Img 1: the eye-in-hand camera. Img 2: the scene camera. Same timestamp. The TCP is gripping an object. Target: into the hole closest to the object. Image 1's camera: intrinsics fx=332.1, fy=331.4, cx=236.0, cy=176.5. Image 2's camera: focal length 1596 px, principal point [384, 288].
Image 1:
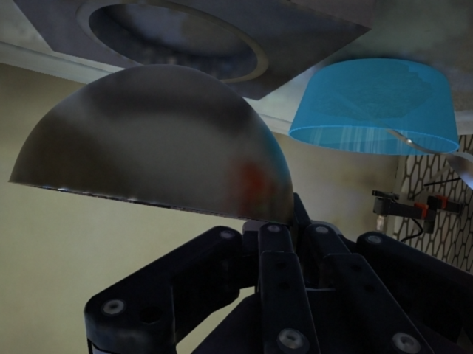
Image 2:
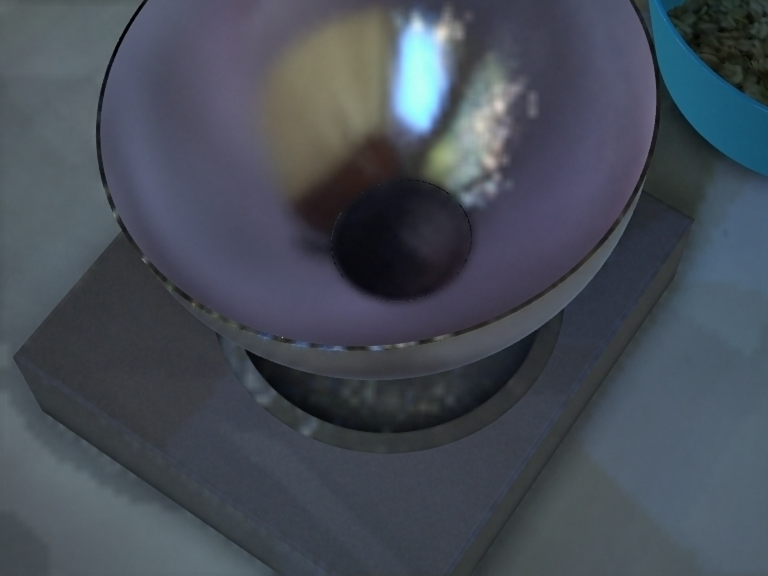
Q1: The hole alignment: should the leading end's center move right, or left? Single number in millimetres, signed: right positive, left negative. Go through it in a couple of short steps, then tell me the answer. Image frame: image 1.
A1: Leading end at [186, 81], hole at [176, 50]
Gap along the axis ≈ 14.0 mm
Pushed straight in, it lands at [191, 53]
Its miss has a component of 14.8 px right
Scale that way ≈ 2.08 px/mm
Offset = 14.8 / 2.08 = 7.1 mm
Answer: -7.1
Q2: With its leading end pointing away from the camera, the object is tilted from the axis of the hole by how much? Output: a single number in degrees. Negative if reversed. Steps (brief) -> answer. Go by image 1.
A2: If it were straight, the object would be seen about 74° from end-on
It's seen about 68° from end-on
Its back end leans 74 - 68 = 6° toward the camera, so its leading end points away from the camera
Answer: 6
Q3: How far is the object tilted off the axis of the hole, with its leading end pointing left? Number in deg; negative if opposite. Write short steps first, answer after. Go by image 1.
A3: Leading end at [186, 81]
50 mm back along its center line: [167, 180]
If it were straight, that would be at [168, 181]
The difference has a component of 2.2 px left
At about 2.12 px/mm, that's 2.2 / 2.12 = 1.0 mm
Its back end leans asin(1.0 / 50) = 1° that way, so its leading end points right
Answer: -1
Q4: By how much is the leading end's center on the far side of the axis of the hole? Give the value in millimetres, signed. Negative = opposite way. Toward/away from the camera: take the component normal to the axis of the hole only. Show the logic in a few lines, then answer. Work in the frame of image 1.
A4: Image 1: leading end at [186, 81], hole at [176, 50]
Image 2: leading end at [402, 240], hole at [387, 285]
Let g be the gap along the axis, d the offset away from image 1's camera, and s the offset to the right in image 1
s ≈ 7.1 mm
In image 1 it looks 13.2 mm out along the axis: 0.94 g + 0.34 d - 0.01 s = 13.2
In image 2 it looks 3.9 mm across the axis (right is positive): 0.84 d + 0.54 s = 3.9
Solving: g = 14.1 mm, d = 0.1 mm
Answer: 0.1
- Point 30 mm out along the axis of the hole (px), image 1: [166, 110]
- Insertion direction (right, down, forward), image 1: [0.17, -0.99, 0.02]
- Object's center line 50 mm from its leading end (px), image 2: [379, 129]
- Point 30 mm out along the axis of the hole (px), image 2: [386, 231]
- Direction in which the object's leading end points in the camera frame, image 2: [0.11, 0.47, 0.88]
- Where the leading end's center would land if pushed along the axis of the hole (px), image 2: [402, 265]
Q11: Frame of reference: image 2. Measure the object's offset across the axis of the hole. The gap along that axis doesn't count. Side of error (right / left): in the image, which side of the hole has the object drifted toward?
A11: Right
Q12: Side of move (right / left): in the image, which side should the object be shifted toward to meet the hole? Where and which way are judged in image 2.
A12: Left
